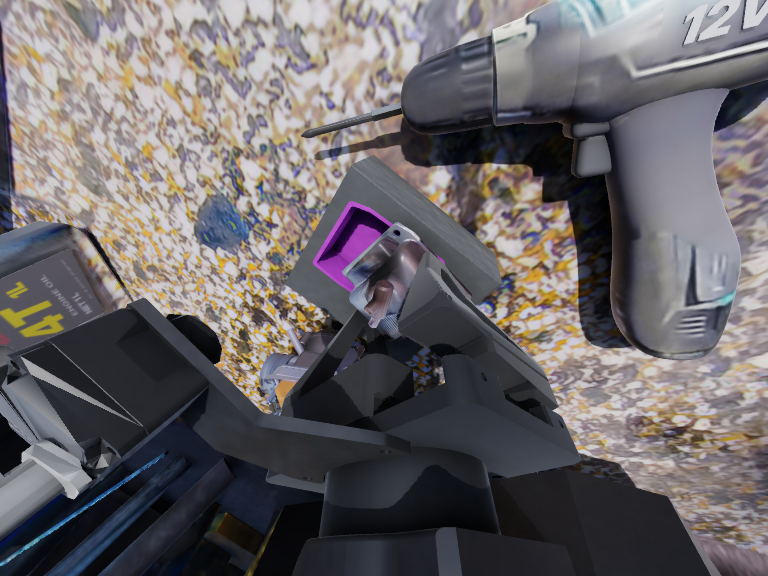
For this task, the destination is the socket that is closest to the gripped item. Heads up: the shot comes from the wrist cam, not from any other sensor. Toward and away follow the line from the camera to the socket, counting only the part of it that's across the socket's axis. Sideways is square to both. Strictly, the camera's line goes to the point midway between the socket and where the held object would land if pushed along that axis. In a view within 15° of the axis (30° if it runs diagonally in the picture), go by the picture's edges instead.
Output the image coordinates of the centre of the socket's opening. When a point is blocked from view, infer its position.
[375, 264]
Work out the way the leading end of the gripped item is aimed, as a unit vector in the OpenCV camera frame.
[0.29, -0.45, 0.84]
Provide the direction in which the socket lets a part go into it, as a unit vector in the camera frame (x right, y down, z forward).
[0.23, -0.51, 0.83]
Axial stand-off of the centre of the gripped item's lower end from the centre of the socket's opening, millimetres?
9.1 mm
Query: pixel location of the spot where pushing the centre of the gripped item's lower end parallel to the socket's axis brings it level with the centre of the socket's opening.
[407, 276]
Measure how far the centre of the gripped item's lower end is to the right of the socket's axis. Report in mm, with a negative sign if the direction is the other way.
+23.9
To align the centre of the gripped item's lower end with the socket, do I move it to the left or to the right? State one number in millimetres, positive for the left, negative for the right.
+23.9
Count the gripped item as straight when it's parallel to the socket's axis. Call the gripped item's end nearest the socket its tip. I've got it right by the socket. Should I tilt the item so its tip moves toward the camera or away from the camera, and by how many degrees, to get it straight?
Tip toward the camera, 2°
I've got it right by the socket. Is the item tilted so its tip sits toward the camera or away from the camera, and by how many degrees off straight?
Tip away from the camera, 2°
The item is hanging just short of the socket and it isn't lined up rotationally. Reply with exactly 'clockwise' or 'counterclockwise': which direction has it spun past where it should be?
clockwise
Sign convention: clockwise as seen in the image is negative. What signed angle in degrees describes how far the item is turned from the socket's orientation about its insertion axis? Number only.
-10
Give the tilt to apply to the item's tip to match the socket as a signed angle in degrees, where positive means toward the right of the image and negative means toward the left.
-4°
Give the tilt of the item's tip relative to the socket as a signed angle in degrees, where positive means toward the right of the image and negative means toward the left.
+4°
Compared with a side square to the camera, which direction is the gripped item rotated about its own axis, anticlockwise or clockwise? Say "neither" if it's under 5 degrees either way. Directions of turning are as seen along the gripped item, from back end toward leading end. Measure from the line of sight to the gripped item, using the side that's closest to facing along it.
clockwise
